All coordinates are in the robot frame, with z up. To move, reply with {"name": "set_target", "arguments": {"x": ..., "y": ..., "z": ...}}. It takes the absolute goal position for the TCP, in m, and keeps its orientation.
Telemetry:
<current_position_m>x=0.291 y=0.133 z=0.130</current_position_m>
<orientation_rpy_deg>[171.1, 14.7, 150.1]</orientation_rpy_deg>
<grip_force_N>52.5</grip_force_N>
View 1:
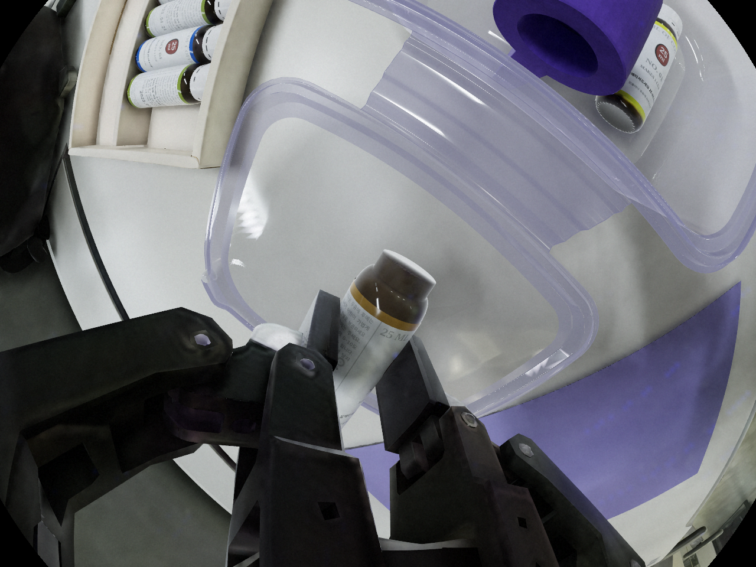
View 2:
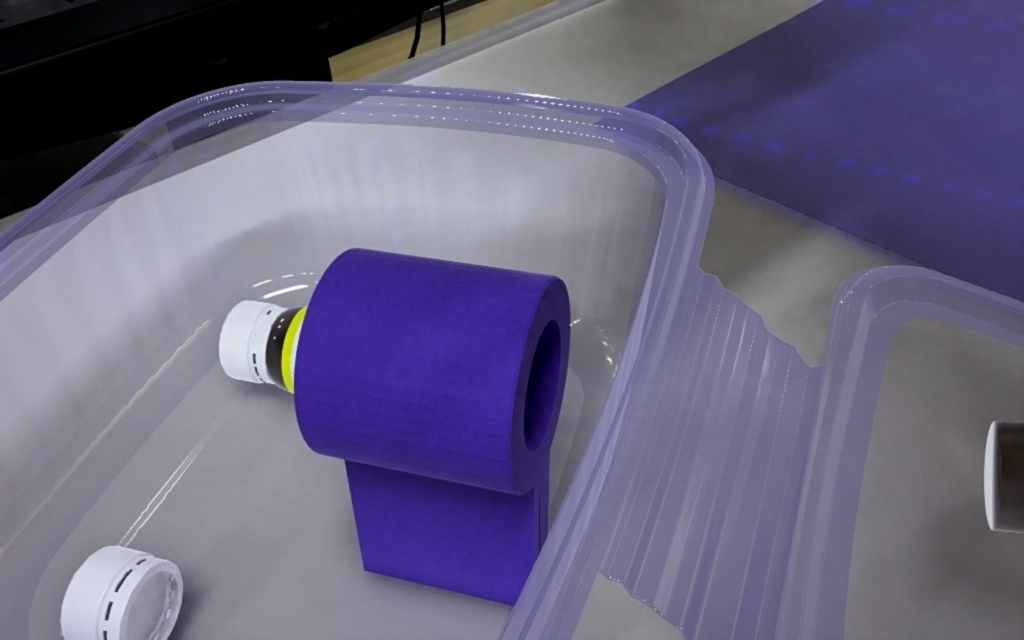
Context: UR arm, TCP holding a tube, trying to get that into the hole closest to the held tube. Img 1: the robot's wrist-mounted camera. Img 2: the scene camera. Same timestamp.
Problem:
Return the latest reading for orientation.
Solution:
[171.1, 14.7, 150.1]

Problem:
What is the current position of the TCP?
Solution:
x=0.291 y=0.133 z=0.130

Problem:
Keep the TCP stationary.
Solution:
{"name": "set_target", "arguments": {"x": 0.291, "y": 0.133, "z": 0.130}}
